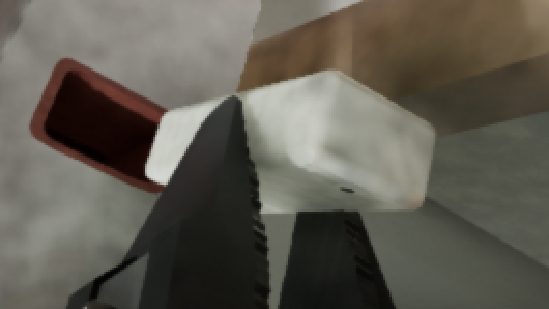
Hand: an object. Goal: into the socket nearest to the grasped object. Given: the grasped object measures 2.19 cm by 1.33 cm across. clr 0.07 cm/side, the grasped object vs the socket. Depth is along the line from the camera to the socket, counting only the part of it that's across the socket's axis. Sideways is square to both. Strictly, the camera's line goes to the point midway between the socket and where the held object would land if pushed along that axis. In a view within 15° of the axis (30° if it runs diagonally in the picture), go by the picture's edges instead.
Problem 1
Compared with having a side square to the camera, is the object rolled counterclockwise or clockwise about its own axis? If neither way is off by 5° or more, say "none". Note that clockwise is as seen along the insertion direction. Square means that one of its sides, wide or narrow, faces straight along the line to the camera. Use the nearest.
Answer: Clockwise
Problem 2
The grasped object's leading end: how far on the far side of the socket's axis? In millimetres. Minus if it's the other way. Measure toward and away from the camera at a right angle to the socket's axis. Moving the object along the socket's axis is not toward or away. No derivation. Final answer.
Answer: +6.9
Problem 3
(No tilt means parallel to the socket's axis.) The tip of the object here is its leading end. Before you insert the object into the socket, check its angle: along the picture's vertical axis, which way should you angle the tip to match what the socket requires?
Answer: Down
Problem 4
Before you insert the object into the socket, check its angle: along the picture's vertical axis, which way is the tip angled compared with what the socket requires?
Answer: Up
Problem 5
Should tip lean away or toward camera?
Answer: toward
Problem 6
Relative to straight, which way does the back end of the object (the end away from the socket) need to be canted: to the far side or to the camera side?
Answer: Far side
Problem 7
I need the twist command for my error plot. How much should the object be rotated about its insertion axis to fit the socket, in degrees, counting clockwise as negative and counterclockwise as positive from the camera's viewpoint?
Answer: -4°
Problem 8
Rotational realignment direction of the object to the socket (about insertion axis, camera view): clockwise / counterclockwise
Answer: clockwise
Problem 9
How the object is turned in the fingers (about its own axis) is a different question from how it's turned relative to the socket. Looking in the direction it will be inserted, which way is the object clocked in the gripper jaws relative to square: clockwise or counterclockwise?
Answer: Counterclockwise
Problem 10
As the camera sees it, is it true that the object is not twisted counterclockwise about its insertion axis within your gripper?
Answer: No
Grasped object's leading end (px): (201, 163)
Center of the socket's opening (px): (111, 127)
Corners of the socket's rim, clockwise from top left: (69, 64), (175, 121), (153, 187), (39, 134)
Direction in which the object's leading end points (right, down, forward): [-0.62, 0.16, 0.77]
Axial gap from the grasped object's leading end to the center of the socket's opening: 9.7 mm
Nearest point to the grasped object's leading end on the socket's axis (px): (136, 111)
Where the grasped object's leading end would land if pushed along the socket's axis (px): (174, 175)
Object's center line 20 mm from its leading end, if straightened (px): (265, 134)
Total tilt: 11°
